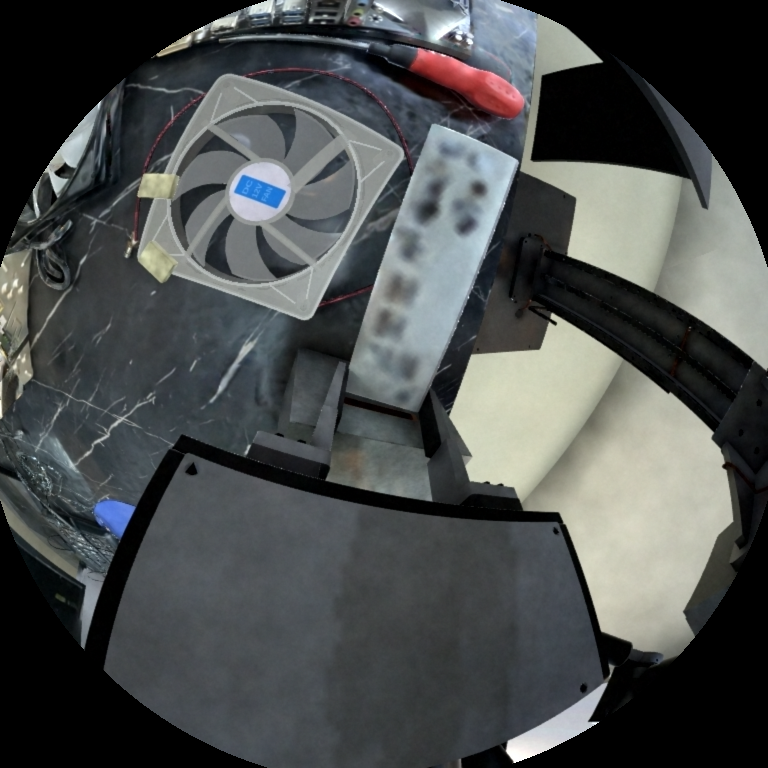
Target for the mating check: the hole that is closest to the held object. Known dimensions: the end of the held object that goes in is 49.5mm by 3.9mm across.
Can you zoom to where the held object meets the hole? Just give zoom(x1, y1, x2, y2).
zoom(260, 100, 630, 470)
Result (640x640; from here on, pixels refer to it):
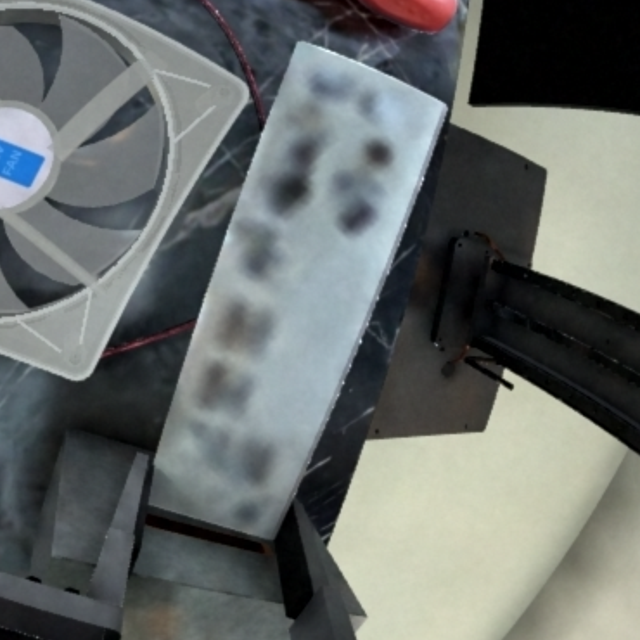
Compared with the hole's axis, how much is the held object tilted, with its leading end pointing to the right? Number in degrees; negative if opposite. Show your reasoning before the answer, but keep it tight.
Leading end at (209, 521)
50 mm back along its center line: (258, 389)
If it were straight, that would be at (275, 397)
The difference has a component of 18.3 px to the left
At about 3.17 px/mm, that's 18.3 / 3.17 = 5.8 mm
Its back end leans asin(5.8 / 50) = 7° that way, so its leading end points to the right
Answer: 7
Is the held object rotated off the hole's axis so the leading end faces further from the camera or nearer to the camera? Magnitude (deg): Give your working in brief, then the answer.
If it were straight, the held object would be seen about 62° from end-on
It's seen about 62° from end-on
Its back end leans 62 - 62 = 0°
Answer: 0°
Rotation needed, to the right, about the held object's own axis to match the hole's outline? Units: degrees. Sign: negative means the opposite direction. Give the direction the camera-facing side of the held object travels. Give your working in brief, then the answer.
Across its leading end, its midline runs from (142, 501) to (273, 540)
Matched to the hole, that would run from (141, 510) to (270, 531)
So it's rolled about 15° to the left
Answer: 15
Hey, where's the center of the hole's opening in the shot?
(202, 533)
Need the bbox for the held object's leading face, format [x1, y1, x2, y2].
[142, 501, 273, 540]
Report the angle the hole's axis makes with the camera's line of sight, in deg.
60°
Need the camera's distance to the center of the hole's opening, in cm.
17.4 cm
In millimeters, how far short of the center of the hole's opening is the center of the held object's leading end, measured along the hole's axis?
6.7 mm
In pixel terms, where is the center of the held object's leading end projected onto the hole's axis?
(210, 519)
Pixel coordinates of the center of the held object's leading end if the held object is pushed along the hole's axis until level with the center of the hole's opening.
(201, 536)
